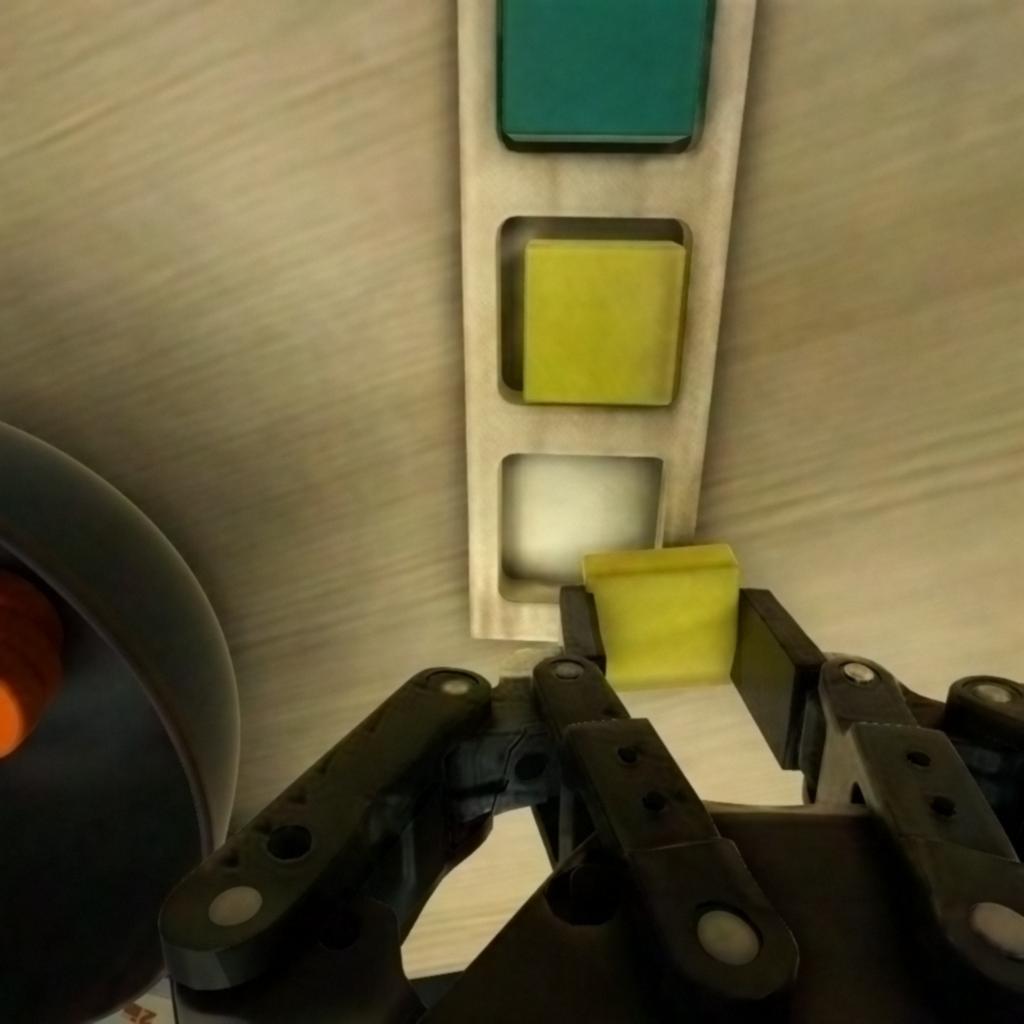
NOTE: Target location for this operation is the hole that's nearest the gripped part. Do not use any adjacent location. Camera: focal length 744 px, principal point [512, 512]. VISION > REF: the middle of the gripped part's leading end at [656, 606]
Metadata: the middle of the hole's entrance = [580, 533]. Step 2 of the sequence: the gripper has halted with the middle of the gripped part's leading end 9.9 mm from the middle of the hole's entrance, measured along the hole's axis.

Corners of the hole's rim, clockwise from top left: [497, 452], [671, 457], [657, 607], [497, 601]
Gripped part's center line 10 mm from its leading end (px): [662, 632]
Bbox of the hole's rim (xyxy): [497, 452, 671, 607]
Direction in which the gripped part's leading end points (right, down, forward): [0.02, -0.46, 0.89]
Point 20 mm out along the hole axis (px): [582, 573]
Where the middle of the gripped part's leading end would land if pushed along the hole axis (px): [651, 585]
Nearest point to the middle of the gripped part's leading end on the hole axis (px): [581, 551]
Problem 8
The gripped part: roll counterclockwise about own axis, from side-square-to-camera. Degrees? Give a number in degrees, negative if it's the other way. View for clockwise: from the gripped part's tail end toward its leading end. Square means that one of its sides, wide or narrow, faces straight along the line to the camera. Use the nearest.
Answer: -11
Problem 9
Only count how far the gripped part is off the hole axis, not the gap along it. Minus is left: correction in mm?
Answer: -15.2 mm
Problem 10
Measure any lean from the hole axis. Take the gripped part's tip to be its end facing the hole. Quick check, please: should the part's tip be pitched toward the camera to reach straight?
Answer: No
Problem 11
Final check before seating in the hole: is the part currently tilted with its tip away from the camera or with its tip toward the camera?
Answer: It is tilted with its tip 4° toward the camera.
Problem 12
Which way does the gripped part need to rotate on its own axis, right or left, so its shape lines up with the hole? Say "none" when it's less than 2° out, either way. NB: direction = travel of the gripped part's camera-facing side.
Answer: Right
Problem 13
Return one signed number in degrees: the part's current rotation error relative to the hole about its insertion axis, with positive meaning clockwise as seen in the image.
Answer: -6
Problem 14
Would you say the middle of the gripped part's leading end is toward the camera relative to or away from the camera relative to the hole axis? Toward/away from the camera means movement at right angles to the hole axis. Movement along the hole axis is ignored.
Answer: Away
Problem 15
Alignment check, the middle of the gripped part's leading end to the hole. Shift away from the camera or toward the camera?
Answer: Toward
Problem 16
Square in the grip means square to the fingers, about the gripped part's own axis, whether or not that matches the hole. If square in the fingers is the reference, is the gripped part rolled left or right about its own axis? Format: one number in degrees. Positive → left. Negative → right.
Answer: 6
